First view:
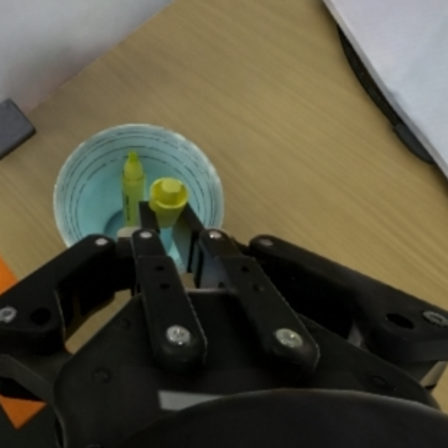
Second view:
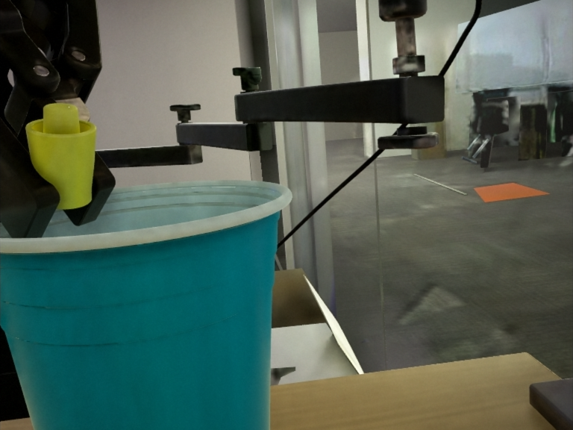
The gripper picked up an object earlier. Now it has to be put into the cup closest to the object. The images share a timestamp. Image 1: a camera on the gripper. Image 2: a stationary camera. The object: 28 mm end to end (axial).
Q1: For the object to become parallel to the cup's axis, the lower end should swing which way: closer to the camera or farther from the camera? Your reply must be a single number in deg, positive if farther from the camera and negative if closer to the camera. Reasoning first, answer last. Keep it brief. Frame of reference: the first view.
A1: Lower end at (162, 216)
20 mm back along its center line: (168, 195)
If it were straight, that would be at (166, 205)
The difference has a component of 11.0 px farther from the camera
At about 1.95 px/mm, that's 11.0 / 1.95 = 5.6 mm
Its tail end leans asin(5.6 / 20) = 16° that way, so its lower end points closer to the camera
So: 16

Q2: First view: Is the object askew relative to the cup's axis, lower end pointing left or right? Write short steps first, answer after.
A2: Lower end at (162, 216)
20 mm back along its center line: (168, 195)
If it were straight, that would be at (166, 205)
The difference has a component of 1.6 px right
At about 2.11 px/mm, that's 1.6 / 2.11 = 0.8 mm
Its tail end leans asin(0.8 / 20) = 2° that way, so its lower end points left
So: Left

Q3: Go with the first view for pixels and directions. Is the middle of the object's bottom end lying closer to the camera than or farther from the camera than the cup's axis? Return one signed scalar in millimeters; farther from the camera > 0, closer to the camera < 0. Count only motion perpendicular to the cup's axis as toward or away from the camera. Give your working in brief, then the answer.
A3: The first view: lower end at (162, 216), cup at (135, 196)
The second view: lower end at (65, 199), cup at (132, 203)
Let g be the gap along the axis, d the offset away from the first view's camera, and s the offset to the right in the first view
s ≈ 15.9 mm
In the first view it looks -10.8 mm out along the axis: 0.34 g + 0.93 d - 0.13 s = -10.8
In the second view it looks 3.4 mm out along the axis: 0.99 g - 0.12 d - 0.07 s = 3.4
Solving: g = 3.3 mm, d = -10.6 mm
So: -10.6
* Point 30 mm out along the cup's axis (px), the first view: (136, 175)
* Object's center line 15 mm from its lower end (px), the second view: (62, 151)
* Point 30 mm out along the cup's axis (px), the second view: (119, 103)
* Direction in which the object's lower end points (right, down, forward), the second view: [-0.10, 0.91, 0.40]
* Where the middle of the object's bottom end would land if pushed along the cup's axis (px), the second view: (66, 210)
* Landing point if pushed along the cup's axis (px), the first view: (162, 218)

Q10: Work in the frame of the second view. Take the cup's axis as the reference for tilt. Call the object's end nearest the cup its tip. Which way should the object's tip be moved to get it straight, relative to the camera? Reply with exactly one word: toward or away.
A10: toward

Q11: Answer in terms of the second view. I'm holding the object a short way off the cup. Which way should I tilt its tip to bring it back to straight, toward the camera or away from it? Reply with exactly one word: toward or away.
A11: toward
